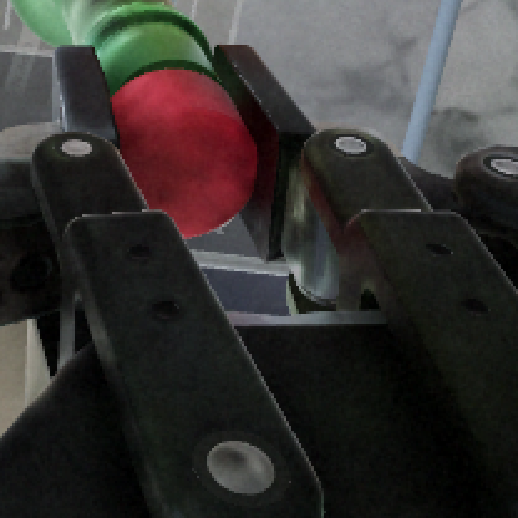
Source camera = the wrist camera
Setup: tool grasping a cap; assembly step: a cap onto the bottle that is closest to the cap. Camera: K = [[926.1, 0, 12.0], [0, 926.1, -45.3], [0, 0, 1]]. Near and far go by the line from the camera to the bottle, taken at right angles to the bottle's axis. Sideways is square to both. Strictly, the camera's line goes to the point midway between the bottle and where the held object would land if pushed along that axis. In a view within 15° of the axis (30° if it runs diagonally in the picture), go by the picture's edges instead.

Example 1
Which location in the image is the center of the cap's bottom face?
(166, 131)
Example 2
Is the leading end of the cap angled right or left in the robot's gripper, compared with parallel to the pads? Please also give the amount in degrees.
1° left
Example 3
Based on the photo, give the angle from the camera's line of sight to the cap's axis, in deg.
34
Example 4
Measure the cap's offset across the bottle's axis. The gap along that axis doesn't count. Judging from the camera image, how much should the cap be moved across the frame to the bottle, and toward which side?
1.6 mm toward the right
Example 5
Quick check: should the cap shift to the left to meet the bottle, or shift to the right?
It should shift to the right.
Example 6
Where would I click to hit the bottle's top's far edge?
(193, 165)
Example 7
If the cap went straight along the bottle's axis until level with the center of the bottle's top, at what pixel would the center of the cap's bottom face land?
(162, 122)
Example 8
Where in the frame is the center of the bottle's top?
(169, 116)
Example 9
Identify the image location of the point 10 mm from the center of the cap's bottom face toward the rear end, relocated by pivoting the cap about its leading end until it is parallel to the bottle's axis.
(180, 160)
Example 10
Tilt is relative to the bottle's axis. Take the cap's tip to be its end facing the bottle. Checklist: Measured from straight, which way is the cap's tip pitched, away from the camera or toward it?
The tip is pitched 4° toward the camera.
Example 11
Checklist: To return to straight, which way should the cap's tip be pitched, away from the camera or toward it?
The tip should be pitched 4° away from the camera.
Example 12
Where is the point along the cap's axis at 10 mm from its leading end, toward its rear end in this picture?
(179, 164)
